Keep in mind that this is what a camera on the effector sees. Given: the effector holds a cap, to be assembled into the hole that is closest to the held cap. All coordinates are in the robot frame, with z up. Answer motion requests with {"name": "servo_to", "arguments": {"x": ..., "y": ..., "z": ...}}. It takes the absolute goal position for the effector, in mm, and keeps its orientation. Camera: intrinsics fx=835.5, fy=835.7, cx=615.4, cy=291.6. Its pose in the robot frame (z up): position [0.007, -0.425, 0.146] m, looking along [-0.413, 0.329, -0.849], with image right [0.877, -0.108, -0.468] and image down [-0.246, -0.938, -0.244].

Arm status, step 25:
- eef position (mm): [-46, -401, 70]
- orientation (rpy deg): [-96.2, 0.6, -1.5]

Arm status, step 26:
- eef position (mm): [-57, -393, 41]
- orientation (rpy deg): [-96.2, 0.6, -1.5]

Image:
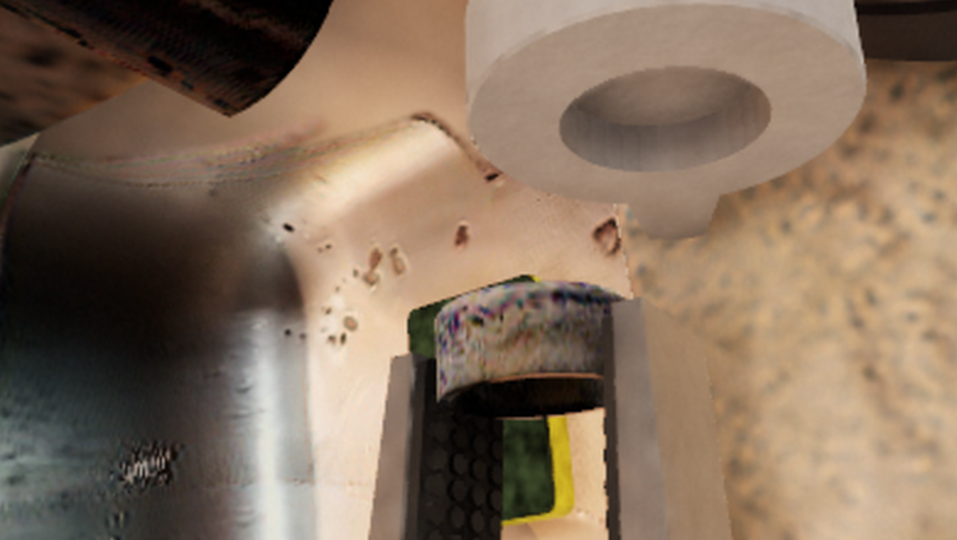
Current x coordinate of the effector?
-57 mm

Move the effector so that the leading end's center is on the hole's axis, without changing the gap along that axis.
{"name": "servo_to", "arguments": {"x": -33, "y": -394, "z": 42}}

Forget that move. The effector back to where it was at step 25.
{"name": "servo_to", "arguments": {"x": -46, "y": -401, "z": 70}}

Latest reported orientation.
[-96.2, 0.6, -1.5]
